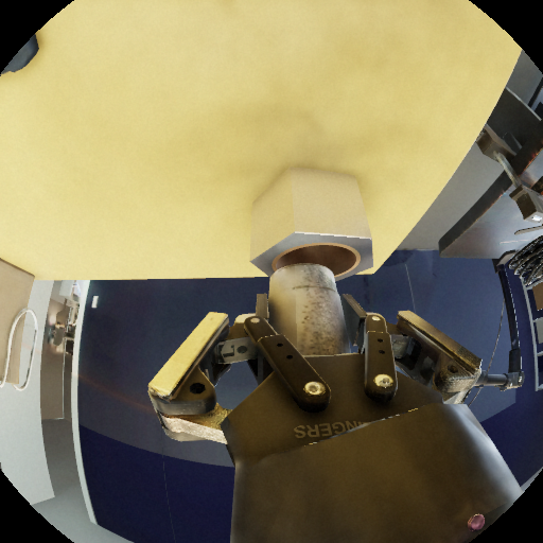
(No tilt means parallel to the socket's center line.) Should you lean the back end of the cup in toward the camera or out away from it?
away

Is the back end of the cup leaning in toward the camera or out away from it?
toward

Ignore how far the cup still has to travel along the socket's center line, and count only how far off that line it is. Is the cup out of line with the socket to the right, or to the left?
left

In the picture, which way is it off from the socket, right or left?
left

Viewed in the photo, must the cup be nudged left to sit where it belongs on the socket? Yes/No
No

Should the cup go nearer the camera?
Yes

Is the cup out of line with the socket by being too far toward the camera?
No

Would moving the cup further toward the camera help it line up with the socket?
Yes
